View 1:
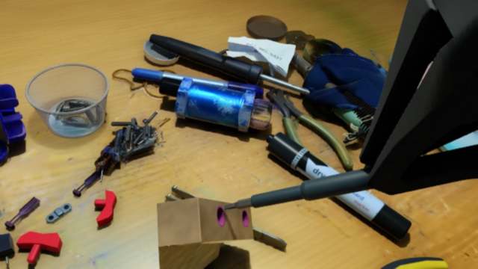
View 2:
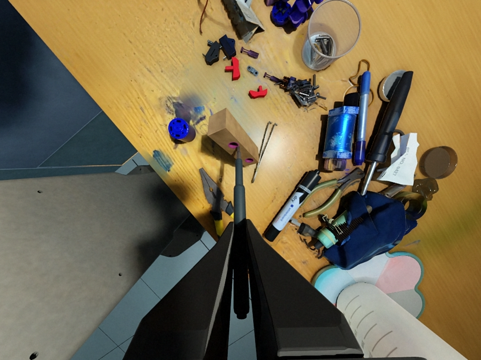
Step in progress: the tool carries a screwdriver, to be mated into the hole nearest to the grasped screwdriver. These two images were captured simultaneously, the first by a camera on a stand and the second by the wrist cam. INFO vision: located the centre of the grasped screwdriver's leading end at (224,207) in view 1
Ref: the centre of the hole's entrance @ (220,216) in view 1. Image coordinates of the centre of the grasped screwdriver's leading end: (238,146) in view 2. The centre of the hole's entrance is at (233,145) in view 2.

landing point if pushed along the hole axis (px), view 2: (238,145)
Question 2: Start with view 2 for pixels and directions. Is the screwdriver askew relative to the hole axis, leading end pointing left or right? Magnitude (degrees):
0°
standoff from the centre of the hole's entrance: 1.3 mm
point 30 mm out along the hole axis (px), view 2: (233,171)
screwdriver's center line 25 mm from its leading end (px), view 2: (238,166)
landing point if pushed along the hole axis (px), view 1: (222,207)
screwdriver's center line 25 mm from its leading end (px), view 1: (266,199)
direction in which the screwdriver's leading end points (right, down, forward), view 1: [-0.90, 0.25, 0.37]
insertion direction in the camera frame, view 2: [-0.01, -0.93, 0.37]
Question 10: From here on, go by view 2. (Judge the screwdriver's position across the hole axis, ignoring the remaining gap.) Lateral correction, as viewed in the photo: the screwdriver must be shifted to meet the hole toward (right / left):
Left
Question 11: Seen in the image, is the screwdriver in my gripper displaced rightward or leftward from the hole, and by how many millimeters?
Rightward, 5.3 mm
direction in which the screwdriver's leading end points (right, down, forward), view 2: [-0.02, -0.90, 0.44]
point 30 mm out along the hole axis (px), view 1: (273,209)
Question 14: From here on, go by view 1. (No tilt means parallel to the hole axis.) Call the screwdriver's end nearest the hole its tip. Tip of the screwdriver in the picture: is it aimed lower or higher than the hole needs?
lower
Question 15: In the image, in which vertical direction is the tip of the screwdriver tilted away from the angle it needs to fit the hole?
Down
